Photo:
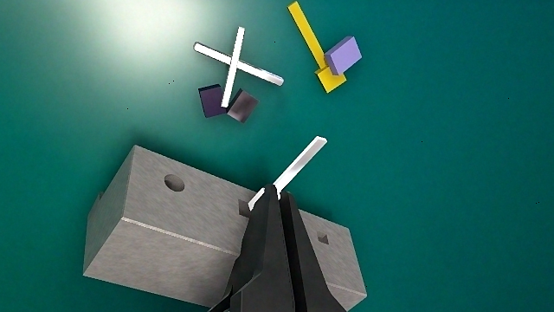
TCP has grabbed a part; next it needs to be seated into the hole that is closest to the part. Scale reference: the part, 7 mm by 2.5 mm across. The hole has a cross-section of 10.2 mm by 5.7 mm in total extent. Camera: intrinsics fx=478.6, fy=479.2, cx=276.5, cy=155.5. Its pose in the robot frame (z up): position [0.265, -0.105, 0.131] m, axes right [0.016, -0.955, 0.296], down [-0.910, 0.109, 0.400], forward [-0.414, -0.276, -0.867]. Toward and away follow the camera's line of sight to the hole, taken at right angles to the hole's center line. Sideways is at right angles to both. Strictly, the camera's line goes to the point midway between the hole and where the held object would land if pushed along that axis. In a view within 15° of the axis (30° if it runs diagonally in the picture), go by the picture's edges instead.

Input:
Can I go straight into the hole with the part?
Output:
No. Roll the part 14° clockwise, as seen from its rear end. Then slide it straight in.

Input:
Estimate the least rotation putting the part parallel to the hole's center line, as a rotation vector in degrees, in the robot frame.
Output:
[0, 0, 0]

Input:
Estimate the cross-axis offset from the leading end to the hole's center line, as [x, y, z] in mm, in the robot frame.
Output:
[0.2, 0.4, 0.0]

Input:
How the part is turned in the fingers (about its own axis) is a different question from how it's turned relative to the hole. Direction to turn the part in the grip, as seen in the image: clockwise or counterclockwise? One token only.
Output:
clockwise

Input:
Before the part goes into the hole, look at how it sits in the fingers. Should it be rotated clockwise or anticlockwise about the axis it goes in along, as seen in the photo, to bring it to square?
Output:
It should be rotated clockwise.
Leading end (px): (259, 208)
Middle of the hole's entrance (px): (254, 212)
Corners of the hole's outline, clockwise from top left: (238, 198), (268, 210), (270, 226), (239, 214)
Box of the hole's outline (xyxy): [238, 198, 270, 226]
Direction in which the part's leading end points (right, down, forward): [-0.57, 0.64, 0.51]
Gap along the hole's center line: 2 mm
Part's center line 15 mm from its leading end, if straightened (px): (291, 174)
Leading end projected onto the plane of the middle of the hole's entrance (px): (255, 212)
